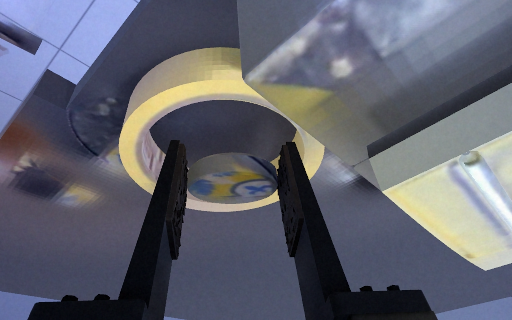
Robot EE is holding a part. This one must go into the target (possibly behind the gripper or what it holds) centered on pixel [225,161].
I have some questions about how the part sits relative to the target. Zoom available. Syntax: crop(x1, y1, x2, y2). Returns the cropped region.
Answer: crop(70, 20, 360, 310)
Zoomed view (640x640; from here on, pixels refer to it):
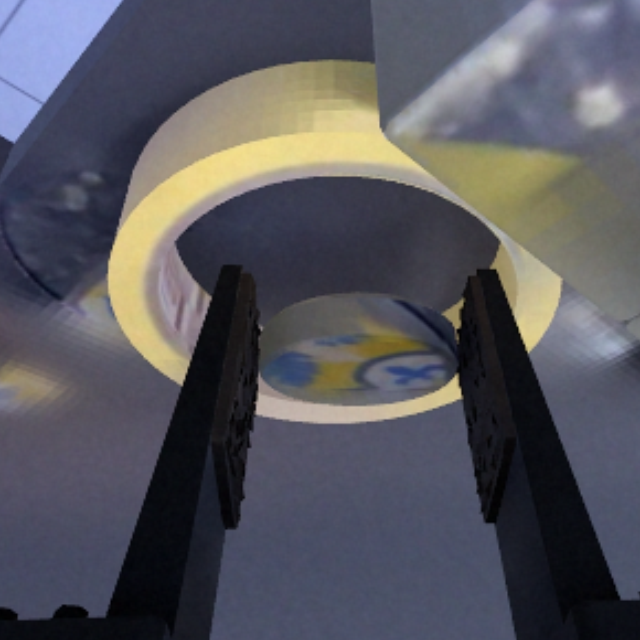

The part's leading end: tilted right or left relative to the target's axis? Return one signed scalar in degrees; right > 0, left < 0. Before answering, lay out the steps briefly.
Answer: Leading end at (359, 331)
10 mm back along its center line: (359, 372)
If it were straight, that would be at (360, 367)
The difference has a component of 0.8 px left
At about 4.55 px/mm, that's 0.8 / 4.55 = 0.2 mm
Its tail end leans asin(0.2 / 10) = 1° that way, so its leading end points right
So: +1

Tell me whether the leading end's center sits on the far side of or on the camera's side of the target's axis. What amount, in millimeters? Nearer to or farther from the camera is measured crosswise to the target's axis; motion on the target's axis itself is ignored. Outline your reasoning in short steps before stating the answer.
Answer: Leading end at (359, 331), target at (342, 312)
Gap along the axis ≈ 4.9 mm
Pushed straight in, it lands at (358, 314)
Its miss has a component of 3.2 px away from the camera
Scale that way ≈ 2.7 px/mm
Offset = 3.2 / 2.7 = 1.2 mm
So: 1.2 mm to the far side

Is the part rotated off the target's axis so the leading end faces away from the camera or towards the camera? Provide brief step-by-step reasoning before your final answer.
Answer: If it were straight, the part would be seen about 53° from end-on
It's seen about 67° from end-on
Its tail end leans 67 - 53 = 14° away from the camera, so its leading end points towards the camera
So: towards
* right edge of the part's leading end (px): (452, 330)
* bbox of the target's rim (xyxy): [158, 176, 517, 404]
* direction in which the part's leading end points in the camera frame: [-0.04, -0.90, 0.43]
